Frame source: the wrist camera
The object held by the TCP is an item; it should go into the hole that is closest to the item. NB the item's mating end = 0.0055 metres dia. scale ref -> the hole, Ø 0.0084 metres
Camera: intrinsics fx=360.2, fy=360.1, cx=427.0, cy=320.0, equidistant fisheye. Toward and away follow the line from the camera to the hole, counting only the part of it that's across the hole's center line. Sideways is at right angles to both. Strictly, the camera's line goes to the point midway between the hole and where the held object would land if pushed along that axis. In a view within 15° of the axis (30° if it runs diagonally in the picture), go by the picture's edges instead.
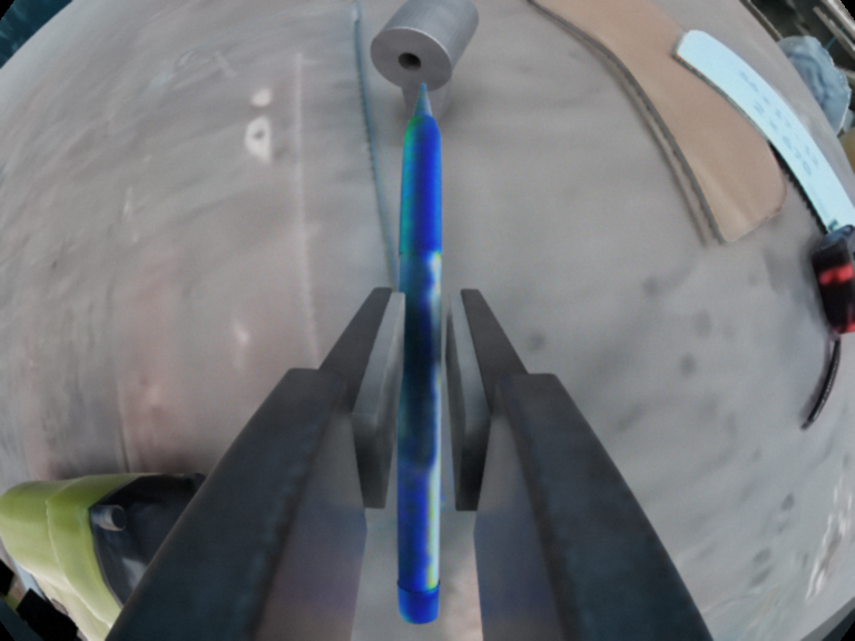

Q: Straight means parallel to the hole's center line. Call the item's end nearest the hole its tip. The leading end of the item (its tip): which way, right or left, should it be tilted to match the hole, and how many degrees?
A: Right, 18°
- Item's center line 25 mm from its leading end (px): (422, 139)
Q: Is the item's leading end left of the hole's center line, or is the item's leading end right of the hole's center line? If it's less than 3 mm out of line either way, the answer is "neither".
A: Right
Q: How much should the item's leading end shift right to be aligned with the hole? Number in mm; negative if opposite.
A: -8.0
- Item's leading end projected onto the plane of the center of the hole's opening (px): (431, 70)
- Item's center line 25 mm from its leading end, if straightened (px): (394, 136)
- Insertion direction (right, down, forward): [0.33, -0.93, 0.16]
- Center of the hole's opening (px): (409, 61)
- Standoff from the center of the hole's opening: 8.3 mm
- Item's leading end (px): (423, 84)
